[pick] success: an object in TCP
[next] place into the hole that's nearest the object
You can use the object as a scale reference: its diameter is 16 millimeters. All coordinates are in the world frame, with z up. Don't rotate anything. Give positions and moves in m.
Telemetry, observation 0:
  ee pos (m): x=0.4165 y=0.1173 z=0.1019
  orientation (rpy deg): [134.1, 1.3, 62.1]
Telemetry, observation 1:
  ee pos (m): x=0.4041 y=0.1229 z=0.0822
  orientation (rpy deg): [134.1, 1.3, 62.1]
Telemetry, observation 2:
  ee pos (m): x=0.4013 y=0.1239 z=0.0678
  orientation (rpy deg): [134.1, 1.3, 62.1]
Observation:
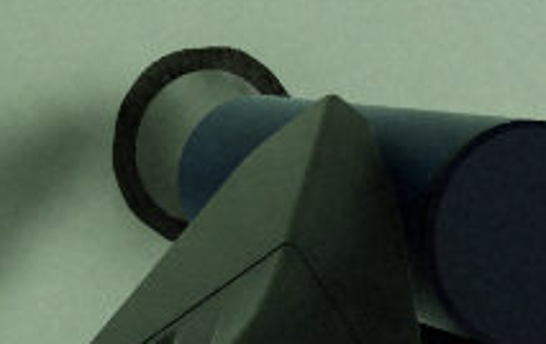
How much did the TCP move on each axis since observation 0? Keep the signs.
x=-0.0152 y=0.0066 z=-0.0341

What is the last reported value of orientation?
[134.1, 1.3, 62.1]

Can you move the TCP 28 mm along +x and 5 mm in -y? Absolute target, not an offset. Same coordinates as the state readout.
x=0.4293 y=0.1189 z=0.0678
